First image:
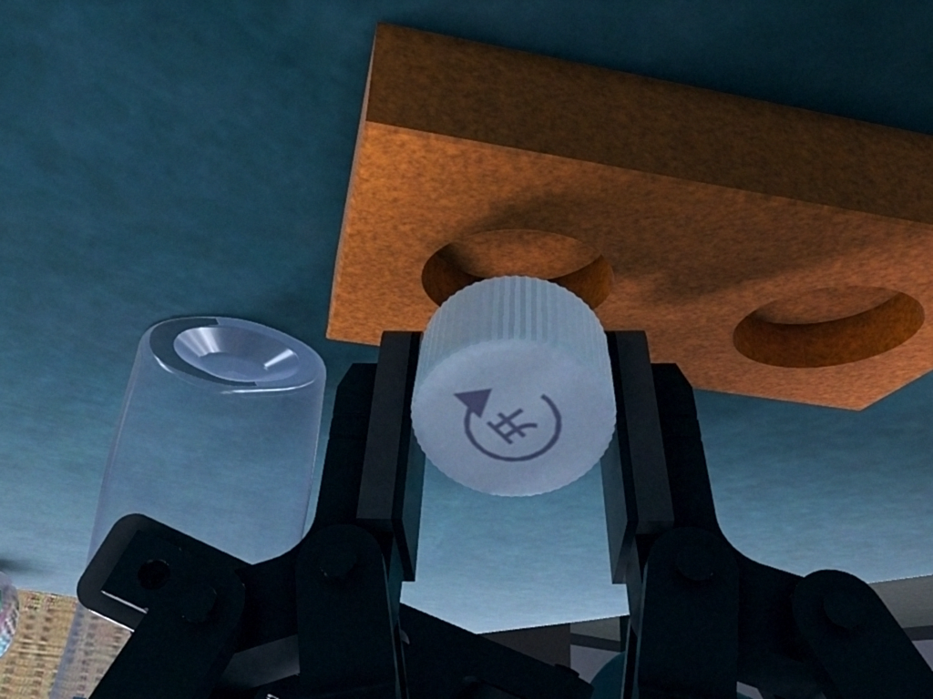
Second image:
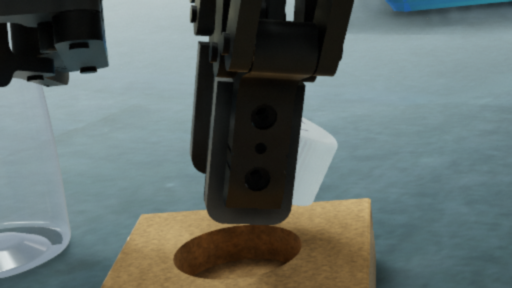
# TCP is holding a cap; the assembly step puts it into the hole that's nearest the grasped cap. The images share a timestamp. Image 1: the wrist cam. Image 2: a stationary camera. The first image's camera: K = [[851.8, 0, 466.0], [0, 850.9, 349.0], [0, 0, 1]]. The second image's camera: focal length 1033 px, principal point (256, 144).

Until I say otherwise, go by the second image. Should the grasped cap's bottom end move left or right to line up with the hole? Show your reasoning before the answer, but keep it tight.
Leading end at (259, 179), hole at (237, 250)
Gap along the axis ≈ 19.7 mm
Pushed straight in, it lands at (268, 244)
Its miss has a component of 31.0 px right
Scale that way ≈ 3.56 px/mm
Offset = 31.0 / 3.56 = 8.7 mm
So: Left

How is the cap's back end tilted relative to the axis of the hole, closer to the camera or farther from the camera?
Farther

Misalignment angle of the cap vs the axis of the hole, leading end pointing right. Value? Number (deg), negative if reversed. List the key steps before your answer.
Leading end at (259, 179)
10 mm back along its center line: (274, 147)
If it were straight, that would be at (255, 145)
The difference has a component of 18.6 px right
At about 3.66 px/mm, that's 18.6 / 3.66 = 5.1 mm
Its back end leans asin(5.1 / 10) = 31° that way, so its leading end points left
So: -31

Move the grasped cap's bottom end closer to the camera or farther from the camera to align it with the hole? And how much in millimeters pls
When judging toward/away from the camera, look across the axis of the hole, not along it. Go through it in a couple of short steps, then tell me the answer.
The second image: leading end at (259, 179), hole at (237, 250)
The first image: leading end at (514, 356), hole at (517, 283)
Let g be the gap along the axis, d the offset away from the second image's camera, and s the offset to the right in the second image
s ≈ 8.7 mm
In the second image it looks 18.4 mm out along the axis: 0.92 g + 0.4 d - 0.01 s = 18.4
In the first image it looks -0.3 mm across the axis (right is positive): -0.99 d + 0.1 s = -0.3
Solving: g = 19.6 mm, d = 1.2 mm
So: Closer, 1.2 mm
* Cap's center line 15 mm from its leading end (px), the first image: (512, 410)
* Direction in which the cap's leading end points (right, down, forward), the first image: [0.06, -0.55, 0.83]
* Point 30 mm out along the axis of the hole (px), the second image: (223, 149)
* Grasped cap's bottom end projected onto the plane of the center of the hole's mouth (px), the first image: (515, 258)

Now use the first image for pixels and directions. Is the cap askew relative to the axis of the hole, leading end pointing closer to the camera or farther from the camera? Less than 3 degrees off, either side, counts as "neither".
Farther
